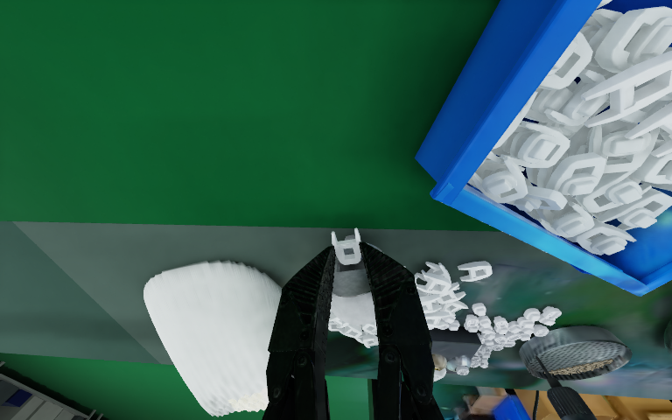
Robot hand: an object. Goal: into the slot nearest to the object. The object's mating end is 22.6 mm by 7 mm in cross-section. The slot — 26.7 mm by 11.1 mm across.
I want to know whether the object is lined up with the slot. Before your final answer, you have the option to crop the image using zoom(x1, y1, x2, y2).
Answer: zoom(320, 210, 420, 310)
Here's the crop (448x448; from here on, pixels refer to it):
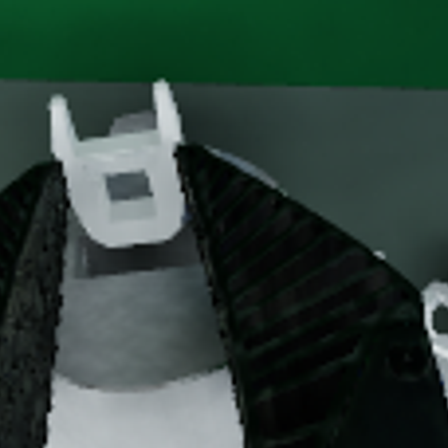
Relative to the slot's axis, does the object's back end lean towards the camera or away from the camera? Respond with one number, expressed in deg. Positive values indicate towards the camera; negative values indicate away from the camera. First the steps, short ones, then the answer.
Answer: If it were straight, the object would be seen about 45° from end-on
It's seen about 54° from end-on
Its back end leans 54 - 45 = 9° away from the camera, so its leading end points towards the camera
=> -9
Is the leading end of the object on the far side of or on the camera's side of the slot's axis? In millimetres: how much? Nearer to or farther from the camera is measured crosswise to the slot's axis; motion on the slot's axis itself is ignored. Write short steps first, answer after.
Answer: Leading end at x=138, y=234, slot at x=142, y=248
Gap along the axis ≈ 2.3 mm
Pushed straight in, it lands at x=141, y=243
Its miss has a component of 6.1 px away from the camera
Scale that way ≈ 3.91 px/mm
Offset = 6.1 / 3.91 = 1.6 mm
=> Far side, 1.6 mm
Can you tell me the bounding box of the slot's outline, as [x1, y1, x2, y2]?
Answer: [72, 218, 215, 280]
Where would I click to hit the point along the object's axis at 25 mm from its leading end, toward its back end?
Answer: x=113, y=120
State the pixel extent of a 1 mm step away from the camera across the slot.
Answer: 3.9
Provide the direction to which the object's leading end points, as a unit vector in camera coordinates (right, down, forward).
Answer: [0.21, 0.91, 0.36]
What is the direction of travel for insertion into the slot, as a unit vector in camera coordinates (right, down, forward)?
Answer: [0.23, 0.83, 0.50]
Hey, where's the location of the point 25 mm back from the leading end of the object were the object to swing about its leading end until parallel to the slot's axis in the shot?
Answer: x=110, y=133
